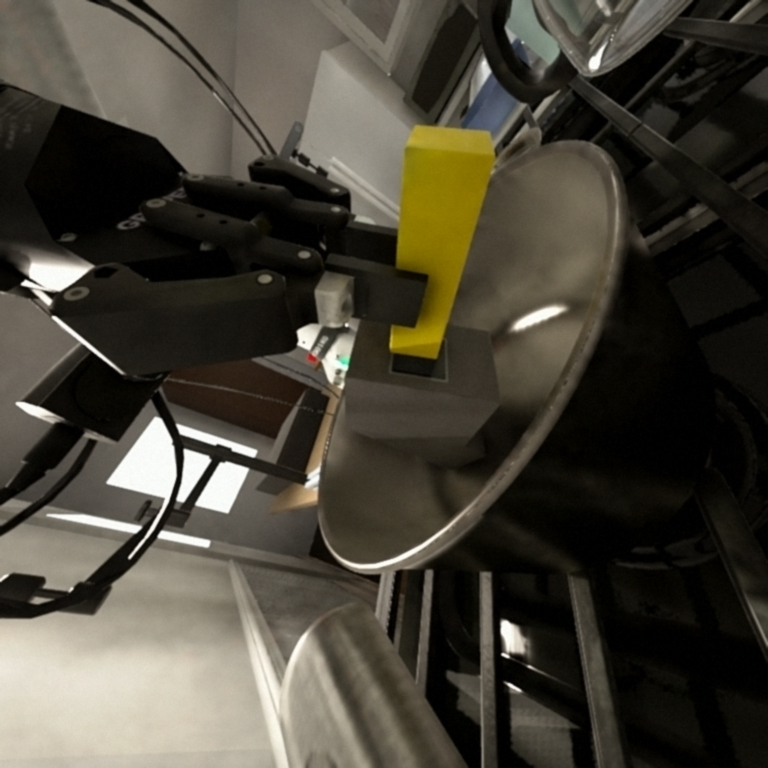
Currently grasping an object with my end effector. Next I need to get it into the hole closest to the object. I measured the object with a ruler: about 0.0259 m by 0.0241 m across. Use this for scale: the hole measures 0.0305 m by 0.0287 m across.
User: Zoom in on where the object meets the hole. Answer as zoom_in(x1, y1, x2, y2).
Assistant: zoom_in(280, 100, 590, 410)
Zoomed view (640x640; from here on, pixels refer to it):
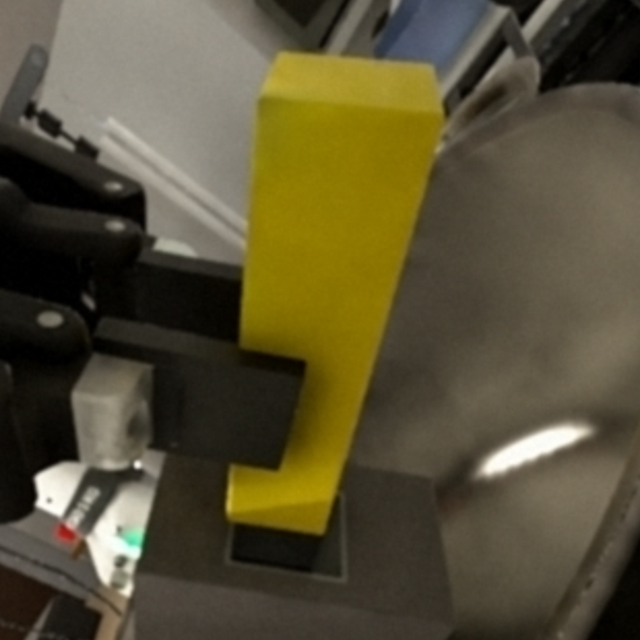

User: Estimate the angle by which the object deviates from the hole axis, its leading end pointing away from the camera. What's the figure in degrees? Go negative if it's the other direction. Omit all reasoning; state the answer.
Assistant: +2

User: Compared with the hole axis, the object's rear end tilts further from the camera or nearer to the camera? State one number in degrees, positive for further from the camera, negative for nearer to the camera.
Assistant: -2

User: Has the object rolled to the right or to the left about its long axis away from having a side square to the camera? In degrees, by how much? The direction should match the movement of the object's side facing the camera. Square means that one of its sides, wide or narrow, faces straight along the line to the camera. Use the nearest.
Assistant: right, 1°

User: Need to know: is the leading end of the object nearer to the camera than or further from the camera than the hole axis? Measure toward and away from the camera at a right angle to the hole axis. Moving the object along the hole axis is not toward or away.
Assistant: further

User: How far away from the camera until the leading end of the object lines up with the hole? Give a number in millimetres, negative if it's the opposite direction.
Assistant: -3.4

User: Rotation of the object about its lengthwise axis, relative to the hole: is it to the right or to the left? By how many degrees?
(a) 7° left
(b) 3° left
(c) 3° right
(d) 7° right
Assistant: b

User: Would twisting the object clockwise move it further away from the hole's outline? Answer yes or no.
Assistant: Yes

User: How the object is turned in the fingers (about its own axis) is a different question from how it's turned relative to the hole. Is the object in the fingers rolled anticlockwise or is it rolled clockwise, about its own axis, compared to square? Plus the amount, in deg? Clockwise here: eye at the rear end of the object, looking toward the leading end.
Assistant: anticlockwise, 1°

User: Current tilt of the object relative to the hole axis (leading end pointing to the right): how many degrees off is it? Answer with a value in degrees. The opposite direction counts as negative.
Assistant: +4

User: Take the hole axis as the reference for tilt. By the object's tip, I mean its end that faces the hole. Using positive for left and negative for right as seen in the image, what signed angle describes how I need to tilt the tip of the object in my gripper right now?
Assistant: 4°
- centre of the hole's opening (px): (288, 525)
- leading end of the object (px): (280, 491)
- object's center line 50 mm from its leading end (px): (314, 298)
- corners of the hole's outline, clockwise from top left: (240, 478), (340, 494), (342, 578), (229, 560)
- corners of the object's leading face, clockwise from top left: (241, 452), (328, 465), (323, 536), (226, 521)
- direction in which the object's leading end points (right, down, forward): [-0.03, 0.58, 0.82]

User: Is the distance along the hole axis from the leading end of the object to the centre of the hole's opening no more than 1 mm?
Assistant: no
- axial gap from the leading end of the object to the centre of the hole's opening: 7.7 mm
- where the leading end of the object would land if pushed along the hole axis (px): (274, 512)
